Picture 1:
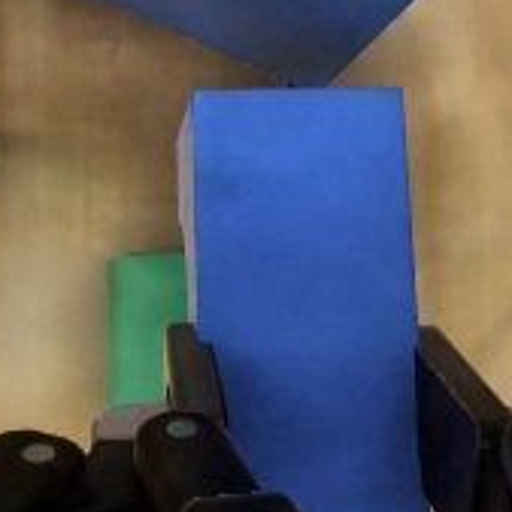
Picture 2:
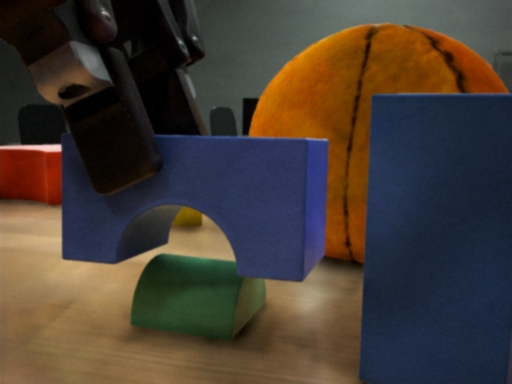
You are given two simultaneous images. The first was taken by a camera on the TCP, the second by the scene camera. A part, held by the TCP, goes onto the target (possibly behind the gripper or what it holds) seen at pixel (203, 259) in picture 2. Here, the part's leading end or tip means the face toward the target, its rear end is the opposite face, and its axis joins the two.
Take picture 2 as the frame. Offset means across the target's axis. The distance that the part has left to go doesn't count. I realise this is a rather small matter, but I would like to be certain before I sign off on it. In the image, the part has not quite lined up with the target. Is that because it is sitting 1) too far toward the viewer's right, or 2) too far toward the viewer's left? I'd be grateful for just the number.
2
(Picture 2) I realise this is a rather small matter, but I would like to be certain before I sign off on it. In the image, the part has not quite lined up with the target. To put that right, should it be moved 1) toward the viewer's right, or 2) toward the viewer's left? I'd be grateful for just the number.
1
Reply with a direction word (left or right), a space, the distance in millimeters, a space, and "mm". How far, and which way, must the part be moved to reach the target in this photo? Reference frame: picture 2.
right 2 mm
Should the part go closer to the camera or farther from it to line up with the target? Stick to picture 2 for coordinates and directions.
Farther
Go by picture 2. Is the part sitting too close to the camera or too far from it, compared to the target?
Too close
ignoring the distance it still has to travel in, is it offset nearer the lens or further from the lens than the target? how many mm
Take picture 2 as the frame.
nearer the lens, 15 mm
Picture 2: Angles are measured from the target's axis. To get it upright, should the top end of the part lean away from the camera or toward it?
toward
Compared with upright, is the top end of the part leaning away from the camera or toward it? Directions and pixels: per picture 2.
away
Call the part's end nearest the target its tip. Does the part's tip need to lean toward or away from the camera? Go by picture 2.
It needs to lean away from the camera.
